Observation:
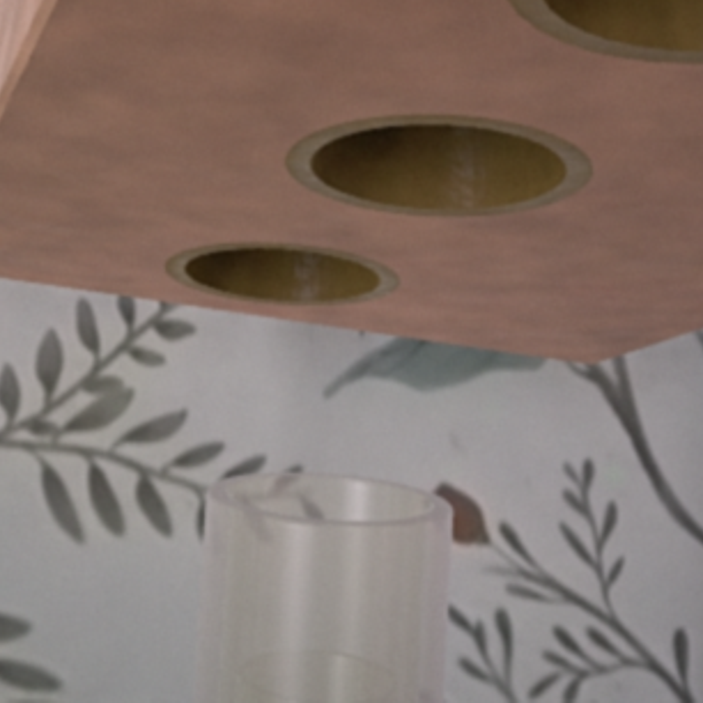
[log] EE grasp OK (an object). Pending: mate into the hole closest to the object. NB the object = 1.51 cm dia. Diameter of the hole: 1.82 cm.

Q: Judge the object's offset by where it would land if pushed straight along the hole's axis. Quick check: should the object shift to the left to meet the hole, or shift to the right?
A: It should shift to the right.
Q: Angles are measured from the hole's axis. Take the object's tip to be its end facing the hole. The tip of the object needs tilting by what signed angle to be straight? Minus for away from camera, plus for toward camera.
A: -18°
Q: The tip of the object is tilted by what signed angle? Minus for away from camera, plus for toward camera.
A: +18°
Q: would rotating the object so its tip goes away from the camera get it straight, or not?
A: yes
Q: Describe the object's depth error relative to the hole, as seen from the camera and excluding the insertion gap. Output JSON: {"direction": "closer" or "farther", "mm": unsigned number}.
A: {"direction": "closer", "mm": 5.9}
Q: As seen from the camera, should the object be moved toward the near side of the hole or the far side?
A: far
